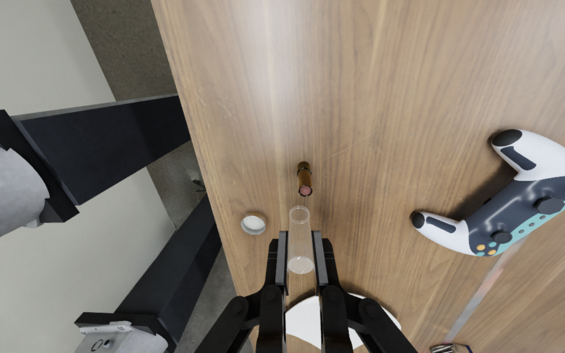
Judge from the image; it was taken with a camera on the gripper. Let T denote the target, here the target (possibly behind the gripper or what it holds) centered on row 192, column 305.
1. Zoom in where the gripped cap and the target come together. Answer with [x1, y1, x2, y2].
[250, 160, 350, 260]
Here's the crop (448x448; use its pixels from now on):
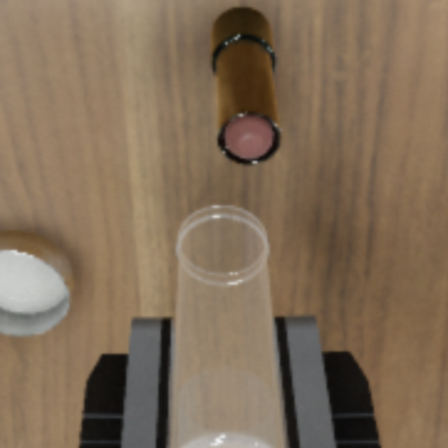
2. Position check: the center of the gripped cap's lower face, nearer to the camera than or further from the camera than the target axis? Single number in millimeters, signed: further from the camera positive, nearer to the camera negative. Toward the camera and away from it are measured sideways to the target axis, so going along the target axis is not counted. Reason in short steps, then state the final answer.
Leading end at (222, 240), target at (249, 146)
Gap along the axis ≈ 32.1 mm
Pushed straight on, it lands at (220, 152)
Its miss has a component of 4.7 px further from the camera
Scale that way ≈ 3.58 px/mm
Offset = 4.7 / 3.58 = 1.3 mm
So: 1.3
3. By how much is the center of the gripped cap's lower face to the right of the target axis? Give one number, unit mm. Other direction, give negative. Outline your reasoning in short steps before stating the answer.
Leading end at (222, 240), target at (249, 146)
Gap along the axis ≈ 32.1 mm
Pushed straight on, it lands at (220, 152)
Its miss has a component of 29.3 px to the left
Scale that way ≈ 4.29 px/mm
Offset = 29.3 / 4.29 = 6.8 mm
So: -6.8
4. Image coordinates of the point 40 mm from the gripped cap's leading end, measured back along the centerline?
(226, 405)
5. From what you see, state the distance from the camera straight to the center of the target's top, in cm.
19.8 cm
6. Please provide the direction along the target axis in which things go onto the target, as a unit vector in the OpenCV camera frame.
[0.07, -0.47, 0.88]
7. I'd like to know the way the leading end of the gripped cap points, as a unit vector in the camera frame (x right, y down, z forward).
[0.06, -0.49, 0.87]
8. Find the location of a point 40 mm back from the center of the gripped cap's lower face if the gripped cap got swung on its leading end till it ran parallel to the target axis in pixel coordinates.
(225, 402)
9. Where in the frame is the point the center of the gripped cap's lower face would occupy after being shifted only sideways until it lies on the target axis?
(256, 234)
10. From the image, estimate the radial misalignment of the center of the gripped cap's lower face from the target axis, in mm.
7.0 mm
